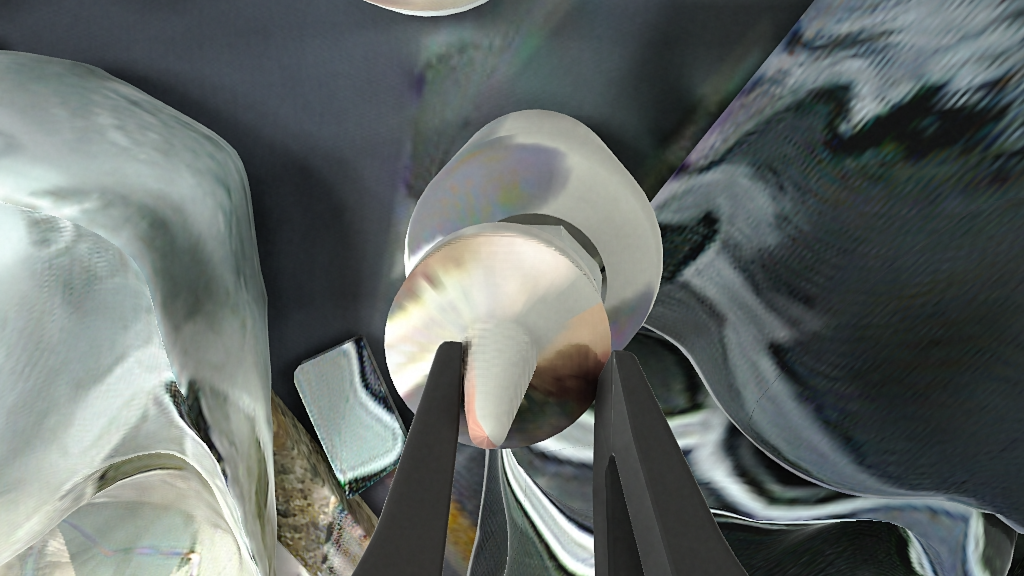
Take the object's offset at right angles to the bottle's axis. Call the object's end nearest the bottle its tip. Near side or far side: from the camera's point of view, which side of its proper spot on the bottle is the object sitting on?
Near side
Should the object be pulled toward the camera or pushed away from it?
pushed
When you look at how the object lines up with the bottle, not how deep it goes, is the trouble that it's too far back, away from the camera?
No
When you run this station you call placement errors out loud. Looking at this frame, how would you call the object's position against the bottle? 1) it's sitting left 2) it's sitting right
1
